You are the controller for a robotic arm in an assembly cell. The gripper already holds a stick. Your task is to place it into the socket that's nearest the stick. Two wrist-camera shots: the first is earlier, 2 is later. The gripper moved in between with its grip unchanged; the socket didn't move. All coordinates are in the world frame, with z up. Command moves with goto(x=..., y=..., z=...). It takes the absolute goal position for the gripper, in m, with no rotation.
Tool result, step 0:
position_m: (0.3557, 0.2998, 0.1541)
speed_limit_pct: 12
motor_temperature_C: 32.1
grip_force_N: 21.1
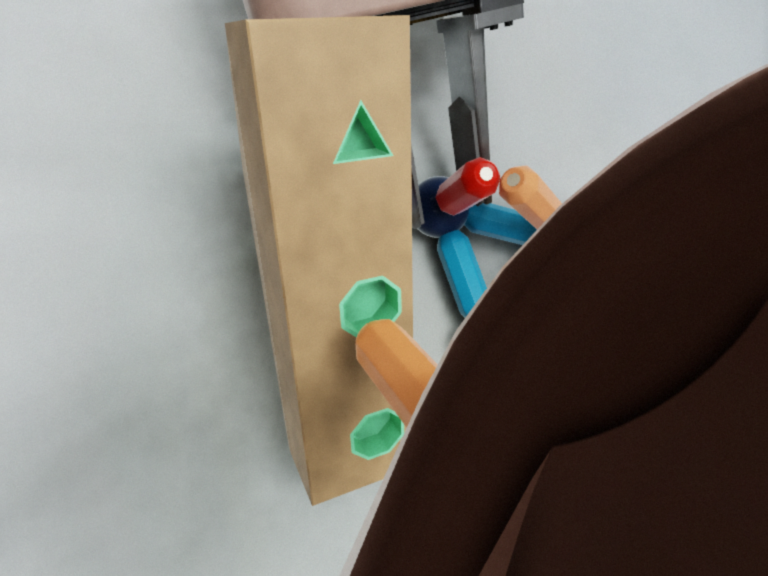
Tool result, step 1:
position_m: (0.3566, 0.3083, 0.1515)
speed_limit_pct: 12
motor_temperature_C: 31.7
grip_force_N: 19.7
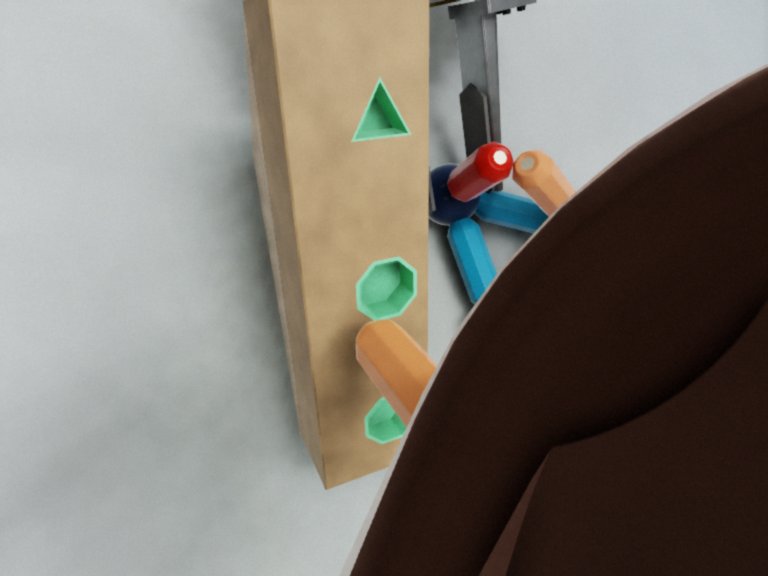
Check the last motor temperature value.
31.7 C
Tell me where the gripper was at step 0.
(0.3557, 0.2998, 0.1541)
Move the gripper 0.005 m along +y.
goto(x=0.3566, y=0.3133, z=0.1515)
